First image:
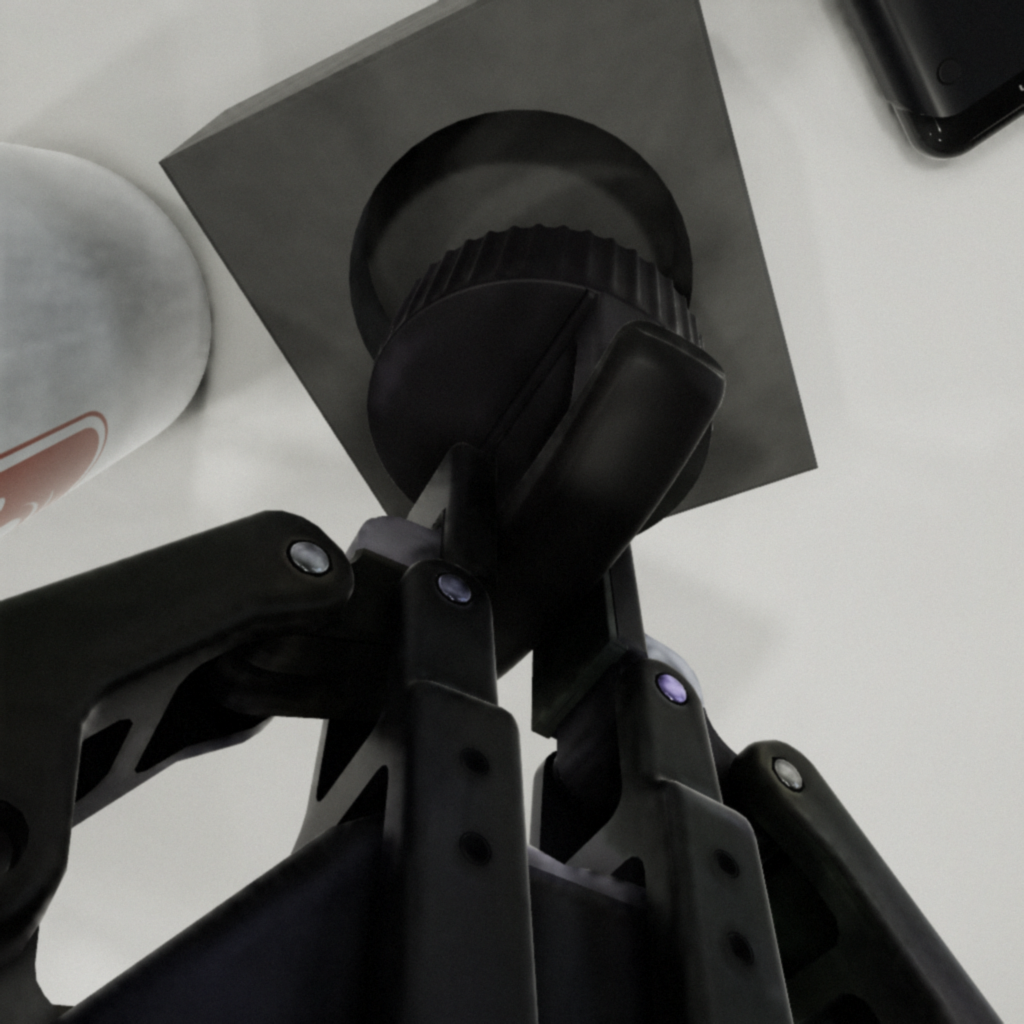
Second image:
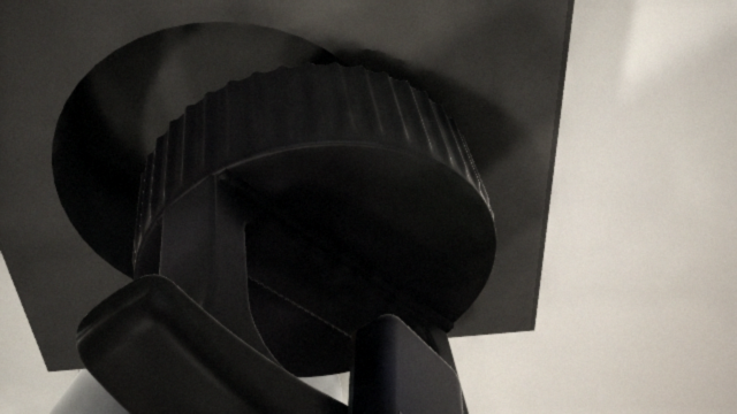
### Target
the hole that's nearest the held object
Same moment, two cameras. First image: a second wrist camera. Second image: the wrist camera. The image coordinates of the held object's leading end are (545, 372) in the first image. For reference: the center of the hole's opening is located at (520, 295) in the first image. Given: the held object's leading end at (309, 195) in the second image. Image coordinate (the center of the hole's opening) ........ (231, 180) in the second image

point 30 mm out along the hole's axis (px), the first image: (521, 358)
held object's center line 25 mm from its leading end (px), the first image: (534, 445)
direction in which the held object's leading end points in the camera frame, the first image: [0.12, -0.68, 0.72]
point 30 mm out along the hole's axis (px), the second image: (223, 275)
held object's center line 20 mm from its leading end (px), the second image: (319, 268)
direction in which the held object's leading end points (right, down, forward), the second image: [-0.15, -0.72, 0.68]
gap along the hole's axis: 5.9 mm
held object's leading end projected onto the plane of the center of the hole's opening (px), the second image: (308, 178)
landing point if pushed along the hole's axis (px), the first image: (544, 360)
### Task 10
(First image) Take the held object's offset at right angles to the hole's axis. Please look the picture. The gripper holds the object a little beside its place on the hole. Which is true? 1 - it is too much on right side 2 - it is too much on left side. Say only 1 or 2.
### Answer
1
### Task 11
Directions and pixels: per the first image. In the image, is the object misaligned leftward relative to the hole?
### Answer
No
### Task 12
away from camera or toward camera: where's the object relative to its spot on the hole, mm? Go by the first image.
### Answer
away from camera, 15.6 mm
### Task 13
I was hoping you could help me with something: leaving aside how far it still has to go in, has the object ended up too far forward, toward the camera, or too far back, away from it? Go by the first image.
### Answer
back
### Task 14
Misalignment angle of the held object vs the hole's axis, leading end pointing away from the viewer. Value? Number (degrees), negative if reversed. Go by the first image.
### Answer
-6.5
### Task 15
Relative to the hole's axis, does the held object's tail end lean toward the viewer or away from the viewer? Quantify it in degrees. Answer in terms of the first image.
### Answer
away, 6.5°
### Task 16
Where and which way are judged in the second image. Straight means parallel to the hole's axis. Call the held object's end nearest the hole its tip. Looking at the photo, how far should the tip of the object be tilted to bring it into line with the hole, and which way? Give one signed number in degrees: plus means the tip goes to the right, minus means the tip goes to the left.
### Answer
4.6°
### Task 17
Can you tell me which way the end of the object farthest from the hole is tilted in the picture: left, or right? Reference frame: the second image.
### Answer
Right
